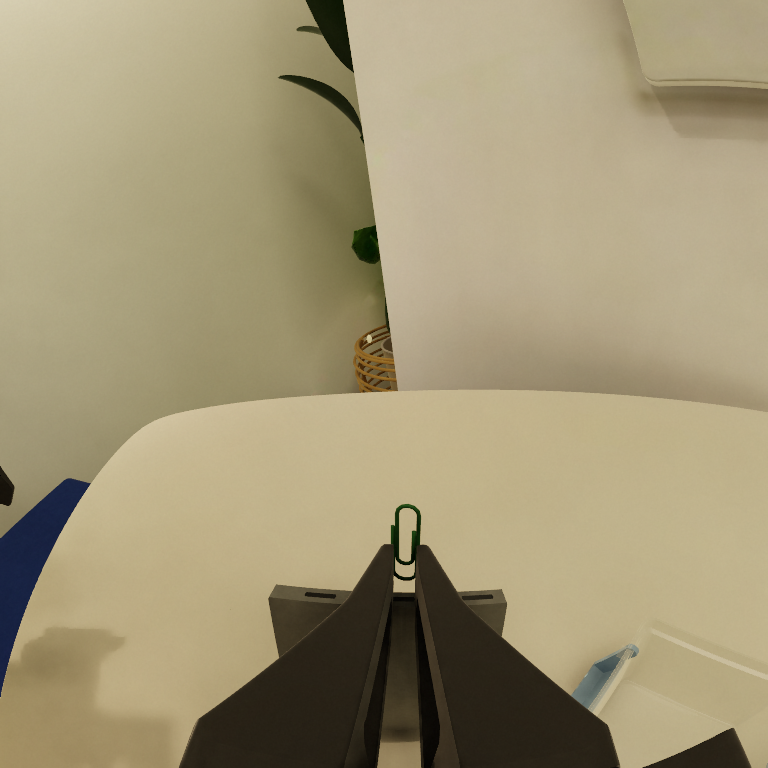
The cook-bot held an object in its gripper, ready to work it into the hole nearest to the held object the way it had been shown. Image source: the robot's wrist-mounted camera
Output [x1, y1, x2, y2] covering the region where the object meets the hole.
[350, 500, 490, 640]
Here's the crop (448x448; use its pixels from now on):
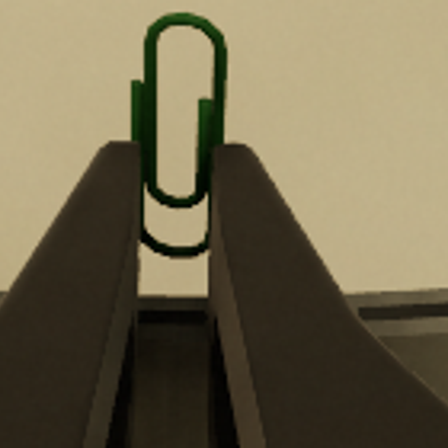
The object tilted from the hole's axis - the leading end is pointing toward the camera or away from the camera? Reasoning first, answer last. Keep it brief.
If it were straight, the object would be seen about 57° from end-on
It's seen about 42° from end-on
Its tail end leans 57 - 42 = 15° toward the camera, so its leading end points away from the camera
=> Away
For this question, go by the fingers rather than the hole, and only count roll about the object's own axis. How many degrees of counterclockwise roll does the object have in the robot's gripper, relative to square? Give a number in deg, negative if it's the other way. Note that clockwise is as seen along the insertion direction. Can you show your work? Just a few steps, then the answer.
Across its leading end, its midline runs from (143, 252) to (205, 261)
Square in the fingers, that would run from (143, 256) to (206, 257)
So it's rolled about 11° clockwise
=> -11
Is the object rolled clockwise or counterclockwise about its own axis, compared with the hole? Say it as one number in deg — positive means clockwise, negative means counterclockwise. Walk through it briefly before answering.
Across its leading end, its midline runs from (143, 252) to (205, 261)
Matched to the hole, that would run from (143, 256) to (206, 257)
So it's rolled about 11° clockwise
=> 11
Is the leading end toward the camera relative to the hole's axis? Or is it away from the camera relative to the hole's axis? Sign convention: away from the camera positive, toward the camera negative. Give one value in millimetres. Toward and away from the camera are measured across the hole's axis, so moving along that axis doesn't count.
6.6
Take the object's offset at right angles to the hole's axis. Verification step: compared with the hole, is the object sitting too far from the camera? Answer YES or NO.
YES
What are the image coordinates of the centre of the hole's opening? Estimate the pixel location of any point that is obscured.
(155, 317)
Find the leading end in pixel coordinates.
(174, 256)
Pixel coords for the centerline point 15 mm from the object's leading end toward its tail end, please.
(176, 142)
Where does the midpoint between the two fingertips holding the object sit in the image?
(175, 192)
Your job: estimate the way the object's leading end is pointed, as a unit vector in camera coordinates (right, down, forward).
[0.02, 0.94, 0.33]
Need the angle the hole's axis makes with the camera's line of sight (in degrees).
54
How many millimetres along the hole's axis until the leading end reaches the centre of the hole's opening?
2.4 mm
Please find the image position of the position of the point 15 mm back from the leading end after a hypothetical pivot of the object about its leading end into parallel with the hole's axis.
(176, 117)
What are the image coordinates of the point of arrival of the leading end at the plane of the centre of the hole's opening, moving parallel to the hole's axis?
(174, 277)
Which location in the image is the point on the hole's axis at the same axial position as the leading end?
(155, 295)
